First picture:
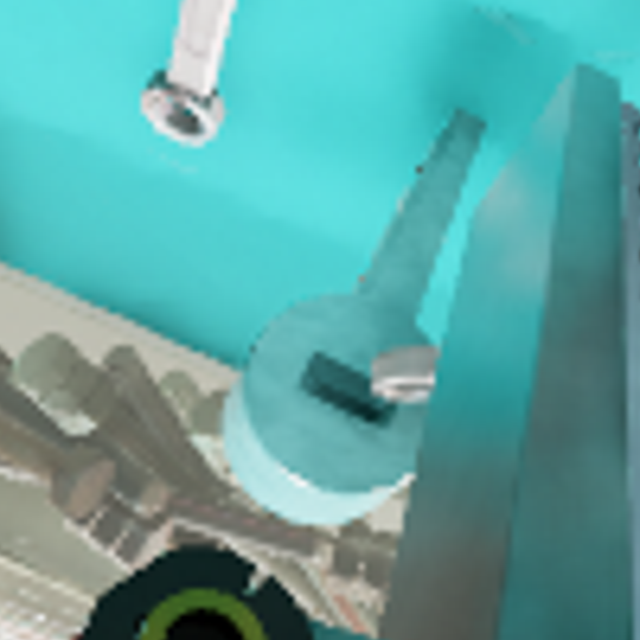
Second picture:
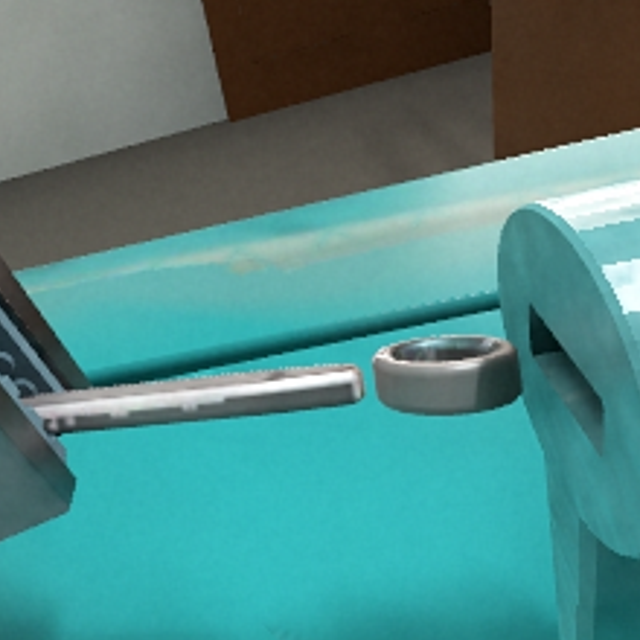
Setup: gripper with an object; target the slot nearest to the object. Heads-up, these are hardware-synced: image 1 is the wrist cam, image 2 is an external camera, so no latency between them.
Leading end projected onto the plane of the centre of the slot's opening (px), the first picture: [399, 386]
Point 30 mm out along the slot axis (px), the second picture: [200, 437]

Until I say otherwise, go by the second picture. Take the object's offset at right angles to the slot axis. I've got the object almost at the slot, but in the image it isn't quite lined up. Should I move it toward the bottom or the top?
bottom

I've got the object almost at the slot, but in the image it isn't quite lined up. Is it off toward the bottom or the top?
top
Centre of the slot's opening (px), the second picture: [563, 375]
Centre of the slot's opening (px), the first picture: [350, 390]

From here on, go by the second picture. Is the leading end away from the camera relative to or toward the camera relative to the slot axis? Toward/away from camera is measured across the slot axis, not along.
Away

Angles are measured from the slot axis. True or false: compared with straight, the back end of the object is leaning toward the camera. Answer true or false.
false

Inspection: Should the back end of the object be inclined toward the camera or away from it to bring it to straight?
The back end should be inclined 2° toward the camera.
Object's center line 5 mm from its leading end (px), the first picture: [414, 375]
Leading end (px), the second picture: [518, 366]
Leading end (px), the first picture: [402, 383]

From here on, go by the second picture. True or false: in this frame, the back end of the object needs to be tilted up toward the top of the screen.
False

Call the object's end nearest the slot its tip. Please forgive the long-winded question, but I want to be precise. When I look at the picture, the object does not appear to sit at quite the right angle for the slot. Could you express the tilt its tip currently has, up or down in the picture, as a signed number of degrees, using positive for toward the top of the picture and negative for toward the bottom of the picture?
-5°
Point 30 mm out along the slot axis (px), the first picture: [411, 315]

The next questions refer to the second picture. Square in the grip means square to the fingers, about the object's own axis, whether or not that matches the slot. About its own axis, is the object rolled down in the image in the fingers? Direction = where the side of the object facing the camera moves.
No
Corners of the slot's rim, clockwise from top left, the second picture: [528, 300], [604, 402], [603, 461], [530, 353]
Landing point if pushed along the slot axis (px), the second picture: [533, 363]

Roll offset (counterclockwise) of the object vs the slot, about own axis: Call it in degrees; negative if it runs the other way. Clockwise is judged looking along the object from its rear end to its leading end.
25

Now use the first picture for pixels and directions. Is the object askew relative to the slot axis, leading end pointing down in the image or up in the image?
Up

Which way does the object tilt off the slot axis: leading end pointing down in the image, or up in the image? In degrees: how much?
Up, 3 degrees

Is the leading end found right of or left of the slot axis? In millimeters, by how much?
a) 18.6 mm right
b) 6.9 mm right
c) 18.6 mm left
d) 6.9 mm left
b

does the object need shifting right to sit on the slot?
no

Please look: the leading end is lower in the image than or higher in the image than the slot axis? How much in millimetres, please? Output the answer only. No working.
Higher, 1.4 mm

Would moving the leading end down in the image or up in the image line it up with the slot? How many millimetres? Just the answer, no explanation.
Down, 1.4 mm
